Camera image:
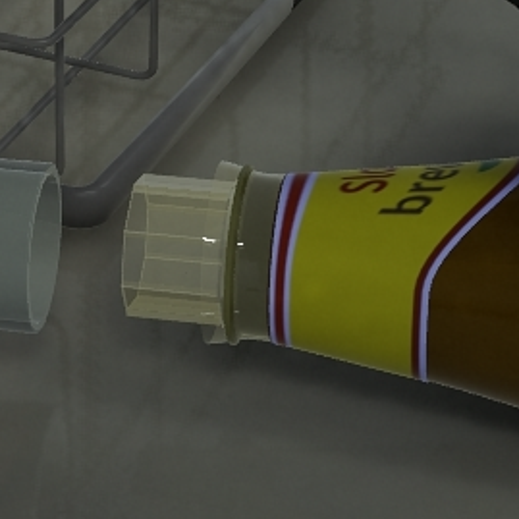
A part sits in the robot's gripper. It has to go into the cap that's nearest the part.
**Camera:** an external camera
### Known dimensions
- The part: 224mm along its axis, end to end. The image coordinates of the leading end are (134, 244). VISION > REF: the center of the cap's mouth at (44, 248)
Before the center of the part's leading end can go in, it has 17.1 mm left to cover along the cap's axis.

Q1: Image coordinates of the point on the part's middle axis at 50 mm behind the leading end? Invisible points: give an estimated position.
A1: (408, 269)
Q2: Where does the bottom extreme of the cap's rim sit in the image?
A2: (37, 323)
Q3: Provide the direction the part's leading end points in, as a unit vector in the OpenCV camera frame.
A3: [-0.97, -0.08, 0.23]
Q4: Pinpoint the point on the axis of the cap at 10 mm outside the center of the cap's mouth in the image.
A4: (97, 253)
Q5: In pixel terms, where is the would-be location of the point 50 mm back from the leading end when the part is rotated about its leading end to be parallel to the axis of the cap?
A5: (408, 270)
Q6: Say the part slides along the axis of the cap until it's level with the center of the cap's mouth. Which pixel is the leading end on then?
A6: (44, 235)
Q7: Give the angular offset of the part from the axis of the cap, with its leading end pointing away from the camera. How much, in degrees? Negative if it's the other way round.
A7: +1
